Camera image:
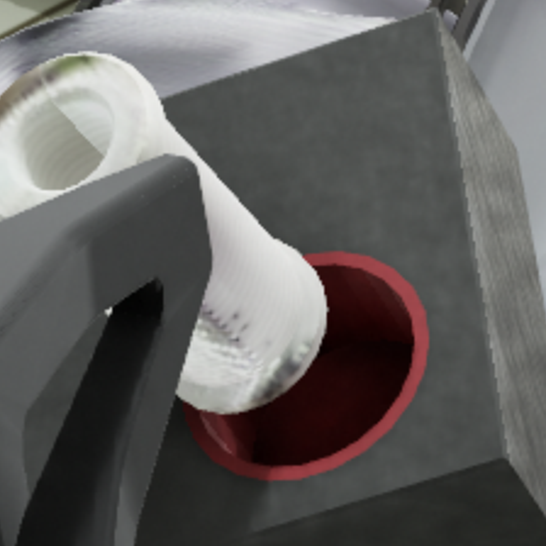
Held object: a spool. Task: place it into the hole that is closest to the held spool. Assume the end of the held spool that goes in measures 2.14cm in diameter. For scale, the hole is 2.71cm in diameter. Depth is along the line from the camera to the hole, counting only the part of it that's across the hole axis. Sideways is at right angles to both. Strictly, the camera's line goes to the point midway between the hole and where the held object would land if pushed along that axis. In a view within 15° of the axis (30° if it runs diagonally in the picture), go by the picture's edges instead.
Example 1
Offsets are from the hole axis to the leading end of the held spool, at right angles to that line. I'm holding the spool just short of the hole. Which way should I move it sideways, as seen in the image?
Right.

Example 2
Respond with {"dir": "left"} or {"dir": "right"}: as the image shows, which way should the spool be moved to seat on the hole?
{"dir": "right"}

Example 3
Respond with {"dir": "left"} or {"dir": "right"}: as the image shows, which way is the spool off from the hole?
{"dir": "left"}

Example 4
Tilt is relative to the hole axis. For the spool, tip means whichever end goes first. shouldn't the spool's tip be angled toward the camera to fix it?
yes

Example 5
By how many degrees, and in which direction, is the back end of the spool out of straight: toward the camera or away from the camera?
6°, toward the camera

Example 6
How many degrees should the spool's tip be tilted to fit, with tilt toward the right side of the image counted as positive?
-5°

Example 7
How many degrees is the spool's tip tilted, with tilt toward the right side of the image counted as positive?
5°

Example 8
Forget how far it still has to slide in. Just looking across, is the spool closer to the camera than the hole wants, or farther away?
farther away
